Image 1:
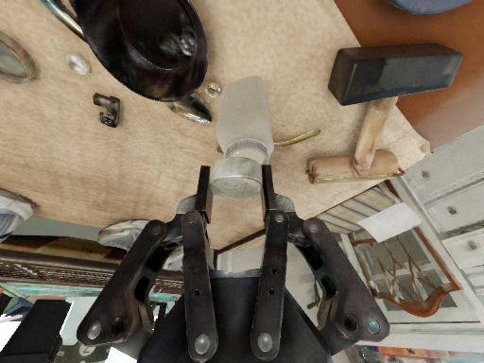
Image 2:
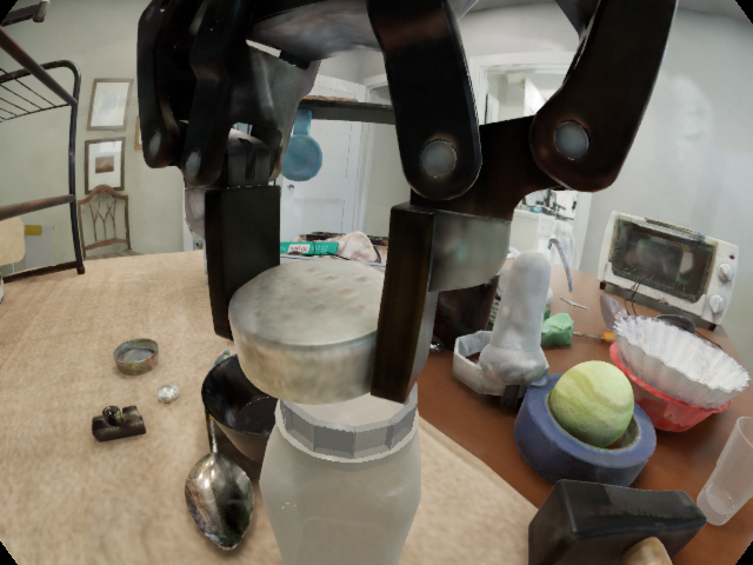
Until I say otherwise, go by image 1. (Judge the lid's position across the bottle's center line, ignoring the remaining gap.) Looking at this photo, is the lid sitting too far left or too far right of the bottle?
It's sitting too far left.
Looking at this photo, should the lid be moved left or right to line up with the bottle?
It should be moved right.
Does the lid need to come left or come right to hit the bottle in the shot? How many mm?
Right, 8.6 mm
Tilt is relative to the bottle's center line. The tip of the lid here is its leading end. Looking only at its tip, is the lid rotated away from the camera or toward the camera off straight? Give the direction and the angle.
Toward the camera, 10°
